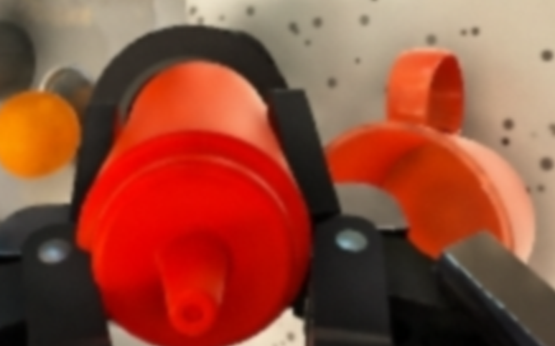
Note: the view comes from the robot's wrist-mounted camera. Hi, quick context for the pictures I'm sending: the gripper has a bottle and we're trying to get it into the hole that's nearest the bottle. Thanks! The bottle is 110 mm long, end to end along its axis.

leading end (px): x=198, y=128
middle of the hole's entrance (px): x=192, y=131
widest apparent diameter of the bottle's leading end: 137 px
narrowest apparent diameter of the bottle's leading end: 132 px
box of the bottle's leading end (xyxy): [129, 61, 266, 194]
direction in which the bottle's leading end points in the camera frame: [-0.09, -0.15, 0.98]
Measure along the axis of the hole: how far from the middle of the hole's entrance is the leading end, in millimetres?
Unclear when looking along the axis: roughly 11 to 35 mm. A look from the side would help.
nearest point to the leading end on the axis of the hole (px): x=195, y=137
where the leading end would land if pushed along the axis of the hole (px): x=195, y=122
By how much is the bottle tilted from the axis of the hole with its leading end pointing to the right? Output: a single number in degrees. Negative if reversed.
0
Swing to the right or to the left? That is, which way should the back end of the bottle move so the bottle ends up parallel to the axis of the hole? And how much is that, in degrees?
0°
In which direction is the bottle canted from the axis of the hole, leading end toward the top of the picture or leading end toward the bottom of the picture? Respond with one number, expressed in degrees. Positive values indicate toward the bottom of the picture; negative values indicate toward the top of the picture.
-7
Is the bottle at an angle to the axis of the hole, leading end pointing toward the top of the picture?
yes
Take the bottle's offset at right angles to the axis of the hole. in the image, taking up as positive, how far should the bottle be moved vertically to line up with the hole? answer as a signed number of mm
-2 mm
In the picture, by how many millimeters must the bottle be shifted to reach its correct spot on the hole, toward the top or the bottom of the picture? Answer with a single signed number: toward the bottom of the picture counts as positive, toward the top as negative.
+2 mm
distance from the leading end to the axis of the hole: 3 mm
